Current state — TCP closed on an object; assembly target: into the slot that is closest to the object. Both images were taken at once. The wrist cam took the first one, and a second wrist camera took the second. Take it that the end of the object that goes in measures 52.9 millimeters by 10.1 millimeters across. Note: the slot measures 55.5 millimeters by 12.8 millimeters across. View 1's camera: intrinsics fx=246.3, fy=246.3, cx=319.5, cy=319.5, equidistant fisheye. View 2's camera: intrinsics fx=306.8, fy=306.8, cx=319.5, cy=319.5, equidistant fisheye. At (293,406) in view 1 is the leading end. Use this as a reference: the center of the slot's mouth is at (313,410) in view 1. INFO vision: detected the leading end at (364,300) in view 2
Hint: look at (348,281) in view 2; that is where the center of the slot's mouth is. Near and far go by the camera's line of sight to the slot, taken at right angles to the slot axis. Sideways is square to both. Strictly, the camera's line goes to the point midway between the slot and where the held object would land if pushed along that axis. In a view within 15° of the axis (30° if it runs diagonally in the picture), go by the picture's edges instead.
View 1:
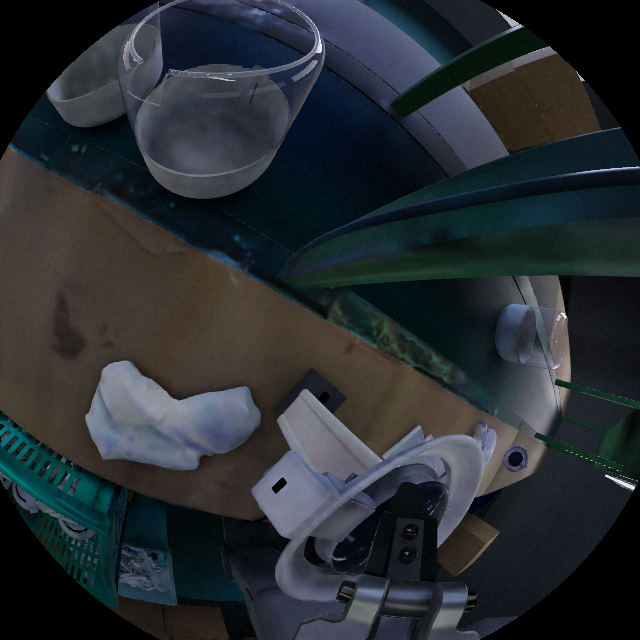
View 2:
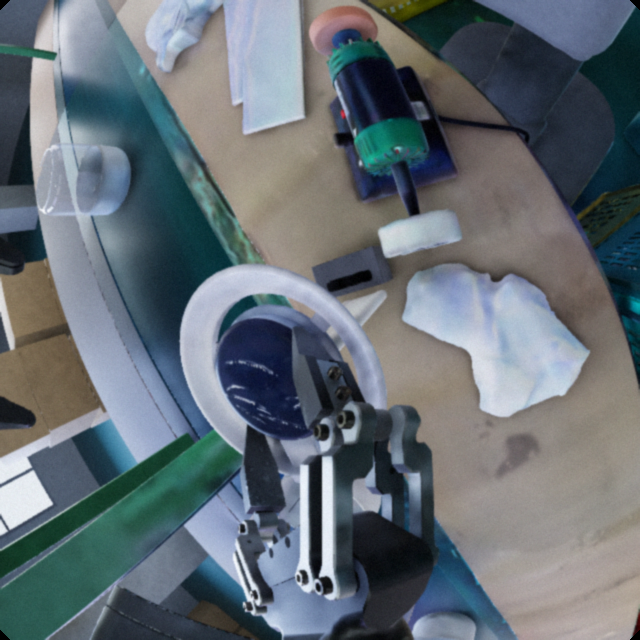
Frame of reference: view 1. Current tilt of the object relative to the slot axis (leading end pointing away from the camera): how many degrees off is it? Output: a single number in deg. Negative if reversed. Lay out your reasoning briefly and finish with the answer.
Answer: Leading end at (293,406)
50 mm back along its center line: (306,426)
If it were straight, that would be at (309,428)
The difference has a component of 2.9 px nearer to the camera
At about 0.79 px/mm, that's 2.9 / 0.79 = 3.7 mm
Its tail end leans asin(3.7 / 50) = 4° that way, so its leading end points further from the camera
So: +4

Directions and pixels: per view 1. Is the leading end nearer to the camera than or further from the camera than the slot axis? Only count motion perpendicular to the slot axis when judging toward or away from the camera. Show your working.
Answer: View 1: leading end at (293,406), slot at (313,410)
View 2: leading end at (364,300), slot at (348,281)
Let g be the gap along the axis, d the offset away from view 1's camera, and s the offset to the right in view 1
s ≈ -16.0 mm
In view 1 it looks -17.9 mm out along the axis: 0.59 g + 0.81 d + 0.04 s = -17.9
In view 2 it looks 25.2 mm across the axis (down is positive): -0.98 d - 0.2 s = 25.2
Solving: g = 1.6 mm, d = -22.4 mm
So: nearer

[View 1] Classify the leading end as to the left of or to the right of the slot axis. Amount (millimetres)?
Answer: 16.0 mm left
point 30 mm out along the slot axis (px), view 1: (323,421)
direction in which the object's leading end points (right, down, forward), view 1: [-0.37, -0.07, 0.93]
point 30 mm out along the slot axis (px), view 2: (339,284)
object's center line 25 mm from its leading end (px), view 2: (358,305)
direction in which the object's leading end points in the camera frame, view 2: [0.39, -0.29, 0.87]
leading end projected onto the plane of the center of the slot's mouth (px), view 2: (364,299)
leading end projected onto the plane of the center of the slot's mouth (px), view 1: (292,406)
